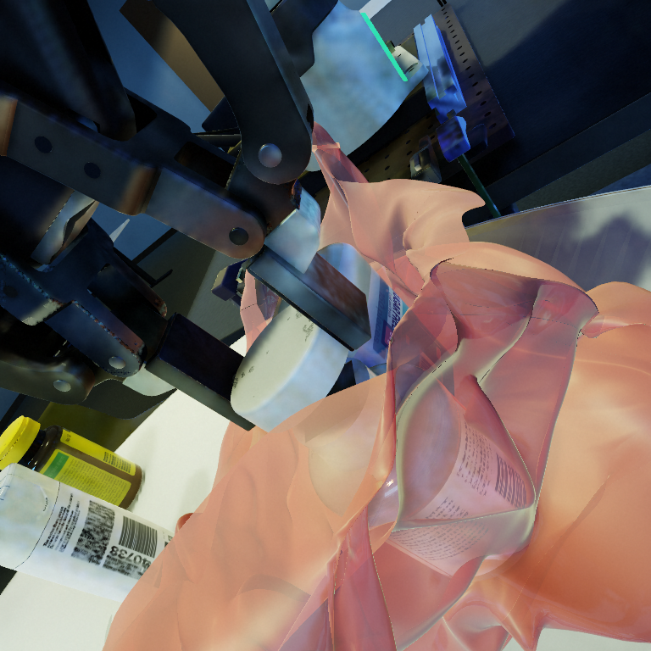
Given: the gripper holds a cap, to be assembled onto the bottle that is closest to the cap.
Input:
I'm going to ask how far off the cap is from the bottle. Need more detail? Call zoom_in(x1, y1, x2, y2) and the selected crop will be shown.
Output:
zoom_in(210, 290, 410, 490)
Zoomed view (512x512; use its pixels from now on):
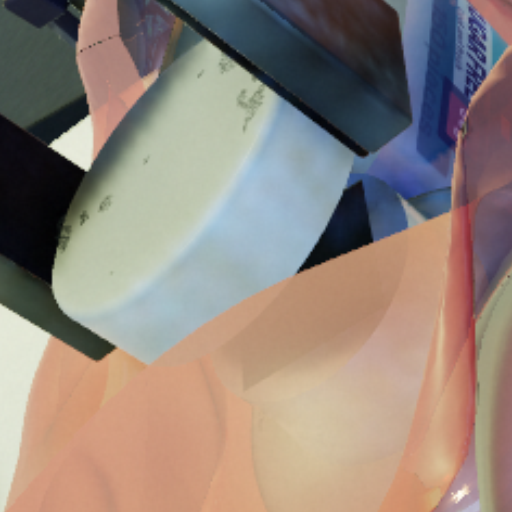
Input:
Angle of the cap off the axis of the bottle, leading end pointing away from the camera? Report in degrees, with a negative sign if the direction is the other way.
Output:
-7
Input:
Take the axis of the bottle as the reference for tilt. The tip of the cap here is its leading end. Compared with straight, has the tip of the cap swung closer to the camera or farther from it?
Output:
closer
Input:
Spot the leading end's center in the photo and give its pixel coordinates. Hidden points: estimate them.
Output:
(235, 211)
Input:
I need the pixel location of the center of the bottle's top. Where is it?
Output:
(304, 281)
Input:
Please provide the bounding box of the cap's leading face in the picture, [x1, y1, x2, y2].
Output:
[123, 71, 359, 367]
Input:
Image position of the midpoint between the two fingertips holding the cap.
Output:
(253, 197)
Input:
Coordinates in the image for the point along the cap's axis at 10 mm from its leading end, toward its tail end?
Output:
(169, 164)
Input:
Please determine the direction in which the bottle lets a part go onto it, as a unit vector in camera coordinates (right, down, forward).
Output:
[0.64, 0.57, 0.52]
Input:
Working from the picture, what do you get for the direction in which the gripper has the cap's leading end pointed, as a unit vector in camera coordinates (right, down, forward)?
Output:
[0.71, 0.57, 0.41]
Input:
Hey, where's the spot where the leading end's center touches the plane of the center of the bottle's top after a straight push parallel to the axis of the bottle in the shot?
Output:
(310, 270)
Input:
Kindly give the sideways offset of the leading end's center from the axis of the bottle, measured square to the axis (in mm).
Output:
1.6
